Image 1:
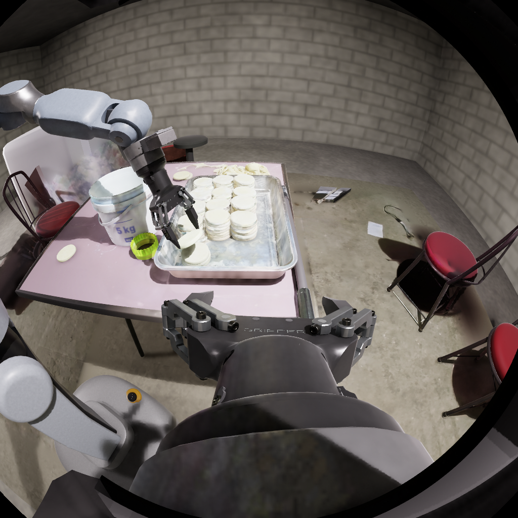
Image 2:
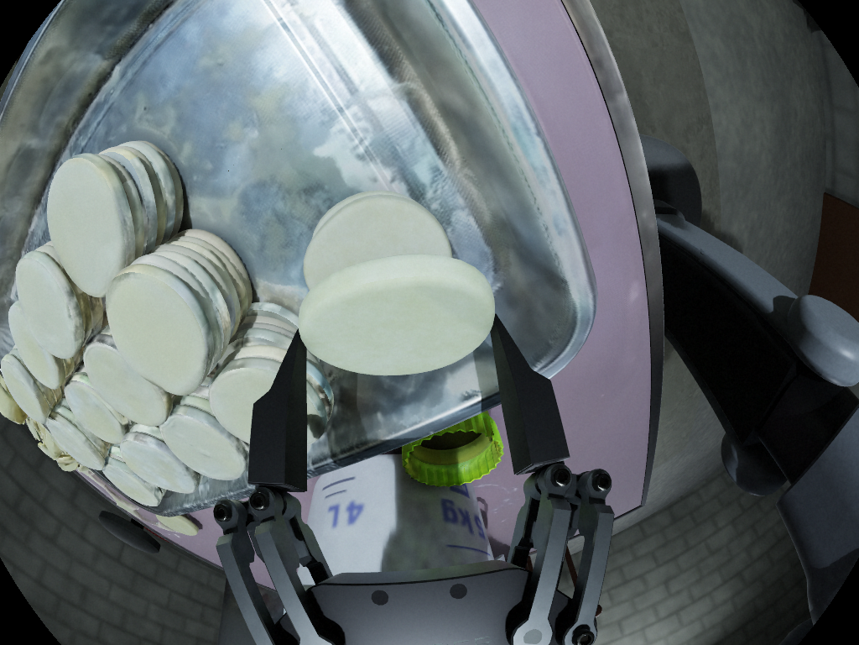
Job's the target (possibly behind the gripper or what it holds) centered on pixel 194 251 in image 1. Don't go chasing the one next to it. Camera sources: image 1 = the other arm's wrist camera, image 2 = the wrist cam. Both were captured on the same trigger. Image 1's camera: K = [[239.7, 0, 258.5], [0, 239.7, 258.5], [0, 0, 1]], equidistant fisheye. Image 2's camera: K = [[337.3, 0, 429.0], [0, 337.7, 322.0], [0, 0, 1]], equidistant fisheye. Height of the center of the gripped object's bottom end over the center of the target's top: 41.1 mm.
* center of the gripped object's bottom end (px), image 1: x=189, y=240
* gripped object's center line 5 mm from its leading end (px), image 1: x=188, y=238
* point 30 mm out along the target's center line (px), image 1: x=193, y=241
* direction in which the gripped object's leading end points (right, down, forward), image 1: [0.39, 0.78, 0.49]
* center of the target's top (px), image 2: x=376, y=274
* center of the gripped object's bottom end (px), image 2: x=397, y=317
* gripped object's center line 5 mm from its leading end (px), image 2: x=398, y=328
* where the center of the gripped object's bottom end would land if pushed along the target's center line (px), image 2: x=397, y=274
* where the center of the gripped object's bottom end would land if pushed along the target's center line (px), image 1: x=192, y=253
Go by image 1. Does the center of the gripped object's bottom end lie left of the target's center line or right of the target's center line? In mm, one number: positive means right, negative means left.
-7.5
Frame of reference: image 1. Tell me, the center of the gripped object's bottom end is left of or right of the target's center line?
left
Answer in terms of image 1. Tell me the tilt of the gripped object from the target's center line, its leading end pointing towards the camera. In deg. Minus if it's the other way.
20
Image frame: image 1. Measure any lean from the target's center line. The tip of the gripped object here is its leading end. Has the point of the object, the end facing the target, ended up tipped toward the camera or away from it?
Toward the camera
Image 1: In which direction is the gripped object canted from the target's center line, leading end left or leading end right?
right
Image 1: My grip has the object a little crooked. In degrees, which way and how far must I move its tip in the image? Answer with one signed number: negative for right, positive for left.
20°
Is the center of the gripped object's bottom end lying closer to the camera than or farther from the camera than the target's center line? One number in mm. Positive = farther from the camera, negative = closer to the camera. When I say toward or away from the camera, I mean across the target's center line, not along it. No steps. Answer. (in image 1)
-6.5
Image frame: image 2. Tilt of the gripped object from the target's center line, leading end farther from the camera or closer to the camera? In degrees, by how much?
closer, 28°
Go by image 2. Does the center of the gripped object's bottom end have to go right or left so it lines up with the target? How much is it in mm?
left, 9.9 mm
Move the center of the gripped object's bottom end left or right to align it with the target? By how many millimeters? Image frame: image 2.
left, 9.9 mm
